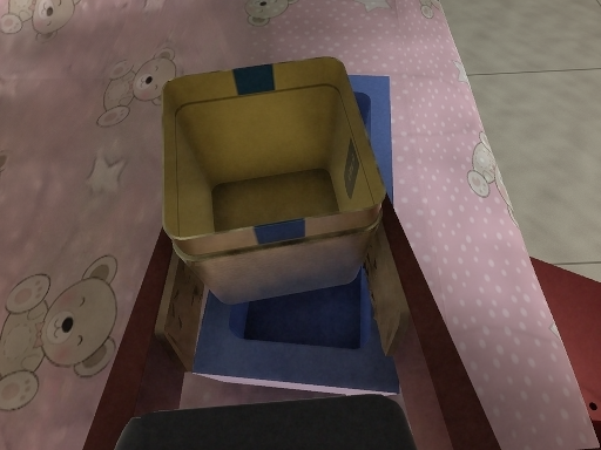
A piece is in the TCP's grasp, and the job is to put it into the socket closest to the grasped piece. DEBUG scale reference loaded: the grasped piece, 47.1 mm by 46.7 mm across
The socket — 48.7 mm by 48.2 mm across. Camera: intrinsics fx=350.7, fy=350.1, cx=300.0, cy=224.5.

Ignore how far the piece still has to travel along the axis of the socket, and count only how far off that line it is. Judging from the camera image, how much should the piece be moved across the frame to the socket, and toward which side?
6.3 mm toward the right
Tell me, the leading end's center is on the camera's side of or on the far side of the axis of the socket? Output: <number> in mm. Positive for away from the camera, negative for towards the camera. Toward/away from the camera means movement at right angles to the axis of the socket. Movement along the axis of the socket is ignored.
+13.1
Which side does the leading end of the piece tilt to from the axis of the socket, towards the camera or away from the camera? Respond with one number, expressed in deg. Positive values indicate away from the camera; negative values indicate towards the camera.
+2
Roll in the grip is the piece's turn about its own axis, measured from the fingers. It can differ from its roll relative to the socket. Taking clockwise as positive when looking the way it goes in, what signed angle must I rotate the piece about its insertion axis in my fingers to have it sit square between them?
6°
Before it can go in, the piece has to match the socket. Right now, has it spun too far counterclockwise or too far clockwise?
counterclockwise
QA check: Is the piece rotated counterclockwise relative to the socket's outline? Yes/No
Yes
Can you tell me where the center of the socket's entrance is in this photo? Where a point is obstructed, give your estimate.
(303, 275)
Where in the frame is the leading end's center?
(279, 229)
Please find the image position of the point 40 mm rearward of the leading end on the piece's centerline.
(268, 160)
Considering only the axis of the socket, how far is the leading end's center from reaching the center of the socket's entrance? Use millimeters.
13.9 mm
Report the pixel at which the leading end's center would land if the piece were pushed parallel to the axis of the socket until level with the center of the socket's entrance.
(282, 245)
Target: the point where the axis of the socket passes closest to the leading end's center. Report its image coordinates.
(302, 261)
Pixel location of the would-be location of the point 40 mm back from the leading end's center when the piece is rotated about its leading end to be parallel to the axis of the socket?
(265, 157)
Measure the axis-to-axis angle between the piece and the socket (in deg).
2°
